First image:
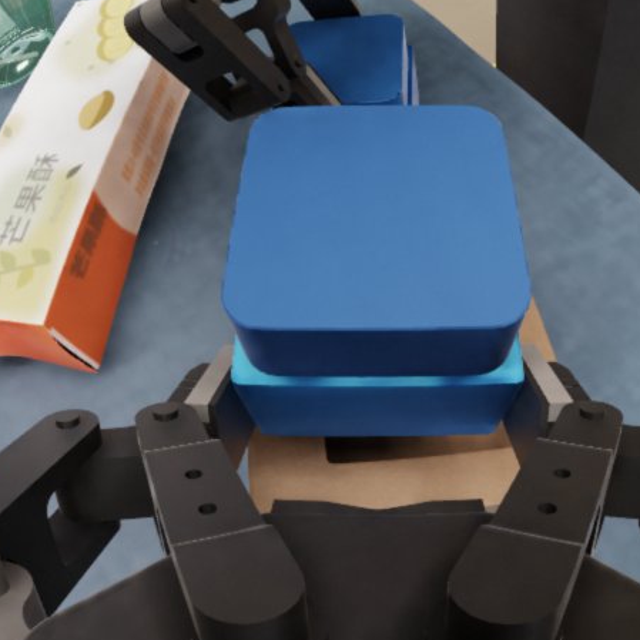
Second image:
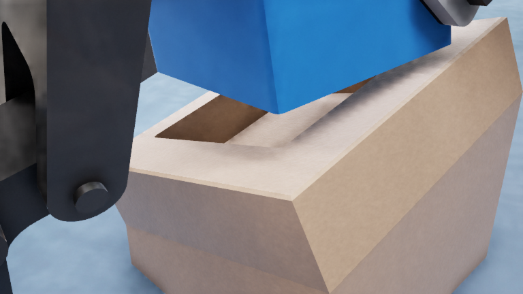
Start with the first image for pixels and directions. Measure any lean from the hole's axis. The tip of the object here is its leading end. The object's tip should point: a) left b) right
a
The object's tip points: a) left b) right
b
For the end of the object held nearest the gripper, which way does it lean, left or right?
left
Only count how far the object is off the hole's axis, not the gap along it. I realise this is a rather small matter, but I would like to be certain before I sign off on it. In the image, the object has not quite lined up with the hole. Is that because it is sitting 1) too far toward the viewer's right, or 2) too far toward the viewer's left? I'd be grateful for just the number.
2
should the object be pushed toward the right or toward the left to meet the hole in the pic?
toward the right
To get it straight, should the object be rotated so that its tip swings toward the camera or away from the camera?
Toward the camera
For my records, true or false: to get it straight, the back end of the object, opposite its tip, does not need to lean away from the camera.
False
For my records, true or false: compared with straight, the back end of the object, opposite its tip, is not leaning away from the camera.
True
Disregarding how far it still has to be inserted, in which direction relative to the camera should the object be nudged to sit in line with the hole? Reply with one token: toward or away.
away
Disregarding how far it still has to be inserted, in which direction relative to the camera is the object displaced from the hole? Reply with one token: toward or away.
toward
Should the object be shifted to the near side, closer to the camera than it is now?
No
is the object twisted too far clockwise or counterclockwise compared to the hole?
clockwise
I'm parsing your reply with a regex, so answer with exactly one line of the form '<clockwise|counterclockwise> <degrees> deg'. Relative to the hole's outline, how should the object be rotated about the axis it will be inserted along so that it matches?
counterclockwise 8 deg
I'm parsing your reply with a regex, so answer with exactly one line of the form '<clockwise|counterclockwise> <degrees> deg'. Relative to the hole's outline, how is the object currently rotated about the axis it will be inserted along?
clockwise 8 deg
